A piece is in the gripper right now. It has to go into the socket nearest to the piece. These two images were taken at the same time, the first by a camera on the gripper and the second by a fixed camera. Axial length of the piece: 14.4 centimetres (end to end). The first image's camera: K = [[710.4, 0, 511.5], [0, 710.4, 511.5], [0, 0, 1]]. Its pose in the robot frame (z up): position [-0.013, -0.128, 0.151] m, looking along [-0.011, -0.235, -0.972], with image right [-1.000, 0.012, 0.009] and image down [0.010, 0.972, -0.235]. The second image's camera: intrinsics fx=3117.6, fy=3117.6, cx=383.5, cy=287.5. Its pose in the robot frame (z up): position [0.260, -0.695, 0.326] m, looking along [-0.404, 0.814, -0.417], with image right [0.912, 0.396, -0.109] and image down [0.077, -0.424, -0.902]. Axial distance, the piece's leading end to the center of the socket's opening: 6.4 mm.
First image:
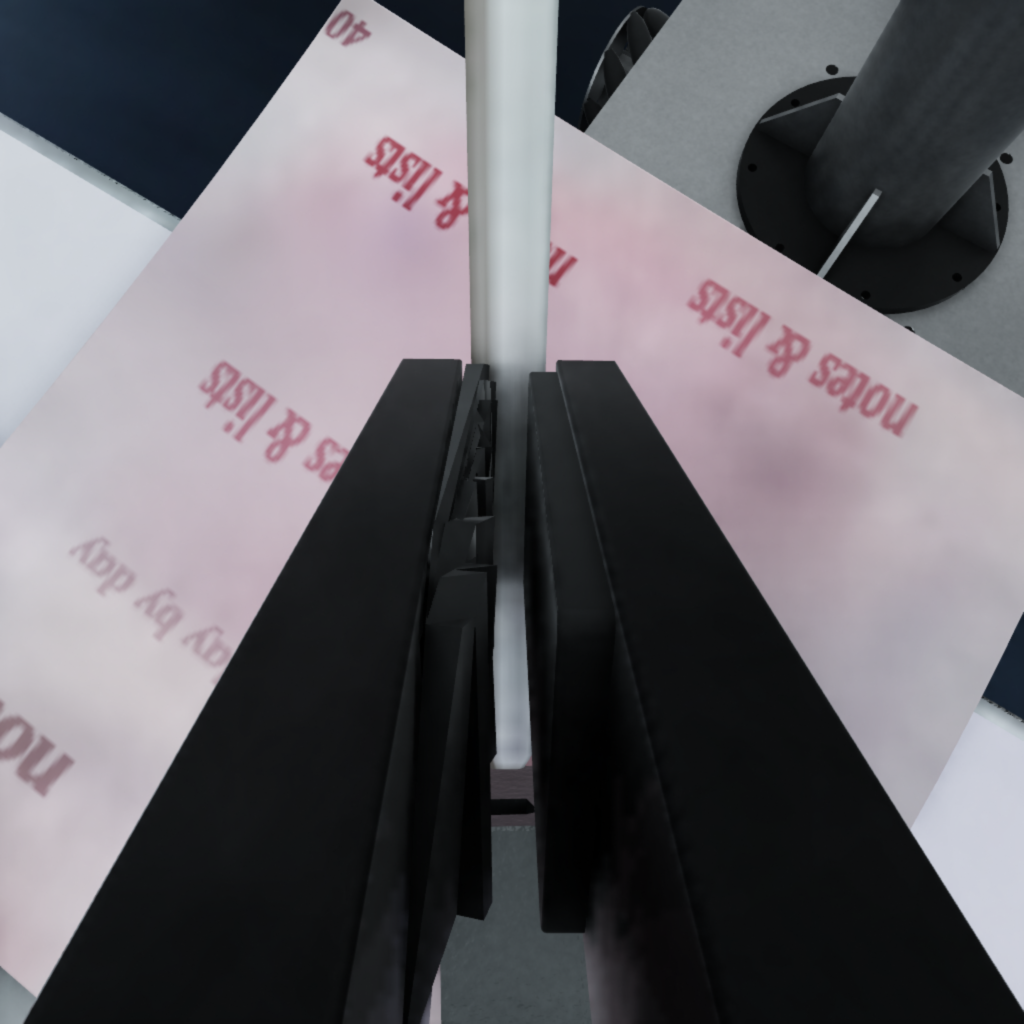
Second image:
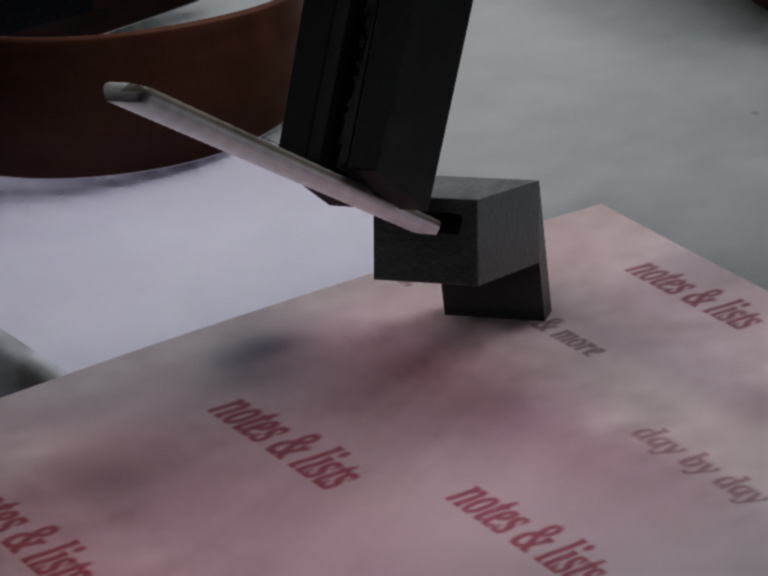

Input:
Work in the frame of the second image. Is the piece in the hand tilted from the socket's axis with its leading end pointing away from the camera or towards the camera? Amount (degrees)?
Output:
away, 5.3 degrees
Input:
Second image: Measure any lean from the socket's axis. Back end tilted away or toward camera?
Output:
toward
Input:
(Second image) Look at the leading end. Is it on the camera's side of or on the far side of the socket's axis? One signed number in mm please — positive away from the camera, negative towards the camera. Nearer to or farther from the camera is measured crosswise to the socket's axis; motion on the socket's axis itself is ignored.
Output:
0.7
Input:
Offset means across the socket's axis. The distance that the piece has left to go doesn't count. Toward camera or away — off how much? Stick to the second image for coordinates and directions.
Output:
0.7 mm away from the camera.
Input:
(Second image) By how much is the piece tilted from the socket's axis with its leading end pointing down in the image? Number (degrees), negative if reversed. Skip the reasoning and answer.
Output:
16.5
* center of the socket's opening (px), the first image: (500, 806)
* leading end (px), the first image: (505, 761)
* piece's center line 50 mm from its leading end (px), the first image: (508, 408)
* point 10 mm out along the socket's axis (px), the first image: (500, 736)
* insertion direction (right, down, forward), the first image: [0.01, 1.00, 0.05]
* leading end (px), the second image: (429, 227)
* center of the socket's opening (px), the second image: (443, 223)
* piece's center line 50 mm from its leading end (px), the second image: (335, 186)
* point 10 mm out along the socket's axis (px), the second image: (425, 228)
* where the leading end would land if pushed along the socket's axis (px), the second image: (440, 223)
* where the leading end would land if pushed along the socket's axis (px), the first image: (505, 805)
